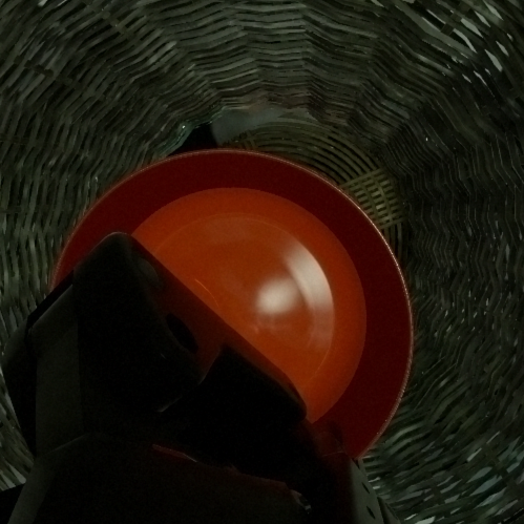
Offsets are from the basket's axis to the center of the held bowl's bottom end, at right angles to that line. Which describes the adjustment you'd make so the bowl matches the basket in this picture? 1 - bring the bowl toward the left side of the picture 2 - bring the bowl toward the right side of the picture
2
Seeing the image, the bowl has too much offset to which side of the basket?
The left
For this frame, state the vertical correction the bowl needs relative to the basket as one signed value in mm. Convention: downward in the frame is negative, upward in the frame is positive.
+19 mm
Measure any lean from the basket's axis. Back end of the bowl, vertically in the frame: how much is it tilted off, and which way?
5°, up
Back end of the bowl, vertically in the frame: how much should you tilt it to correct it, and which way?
5°, down
